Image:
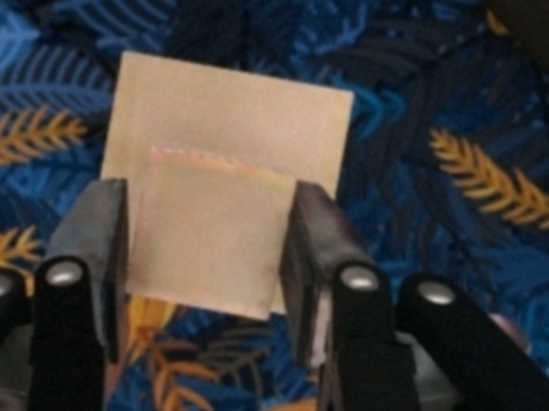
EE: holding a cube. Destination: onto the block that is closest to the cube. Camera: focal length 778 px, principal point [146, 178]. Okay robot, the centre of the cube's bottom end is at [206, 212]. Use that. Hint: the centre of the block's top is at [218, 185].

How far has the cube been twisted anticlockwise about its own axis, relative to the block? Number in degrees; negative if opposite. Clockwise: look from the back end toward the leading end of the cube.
0

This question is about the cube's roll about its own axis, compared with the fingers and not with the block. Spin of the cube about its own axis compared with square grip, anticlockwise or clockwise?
Clockwise

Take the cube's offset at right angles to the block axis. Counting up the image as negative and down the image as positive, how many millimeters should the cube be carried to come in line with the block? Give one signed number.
-5.7 mm

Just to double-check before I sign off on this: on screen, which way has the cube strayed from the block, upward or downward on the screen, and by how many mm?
Downward, 5.7 mm

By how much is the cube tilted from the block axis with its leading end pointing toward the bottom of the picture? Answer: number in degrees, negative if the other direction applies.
-4

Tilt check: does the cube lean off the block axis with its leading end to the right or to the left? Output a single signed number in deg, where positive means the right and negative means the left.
4

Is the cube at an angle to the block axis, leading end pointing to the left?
No

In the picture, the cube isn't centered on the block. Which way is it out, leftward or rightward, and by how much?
Leftward, 4.2 mm

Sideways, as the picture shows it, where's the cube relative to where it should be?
Too far left
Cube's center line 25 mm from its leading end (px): [209, 231]
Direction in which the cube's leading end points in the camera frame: [0.06, -0.11, 0.99]
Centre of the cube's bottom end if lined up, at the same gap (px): [224, 188]
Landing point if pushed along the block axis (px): [201, 208]
